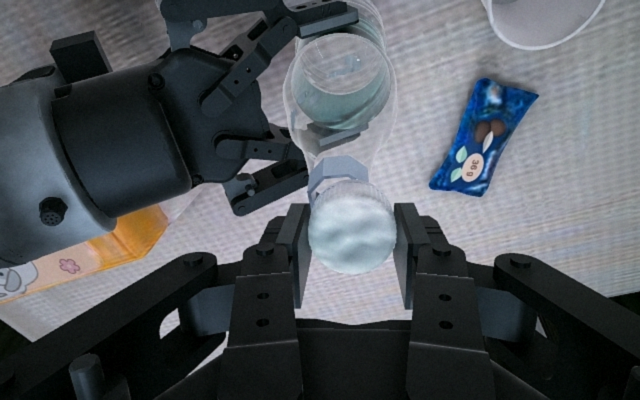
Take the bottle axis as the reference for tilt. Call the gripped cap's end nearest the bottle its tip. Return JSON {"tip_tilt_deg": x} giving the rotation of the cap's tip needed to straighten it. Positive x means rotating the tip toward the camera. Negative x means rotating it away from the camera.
{"tip_tilt_deg": 17}
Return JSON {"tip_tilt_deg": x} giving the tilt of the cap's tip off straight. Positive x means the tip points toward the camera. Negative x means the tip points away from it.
{"tip_tilt_deg": -17}
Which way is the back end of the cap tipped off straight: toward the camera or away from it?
The back end is tipped toward the camera.
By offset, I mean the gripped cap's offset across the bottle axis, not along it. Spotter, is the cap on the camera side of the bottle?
No
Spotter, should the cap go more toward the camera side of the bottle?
Yes
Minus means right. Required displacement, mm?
5 mm
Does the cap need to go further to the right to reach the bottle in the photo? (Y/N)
N
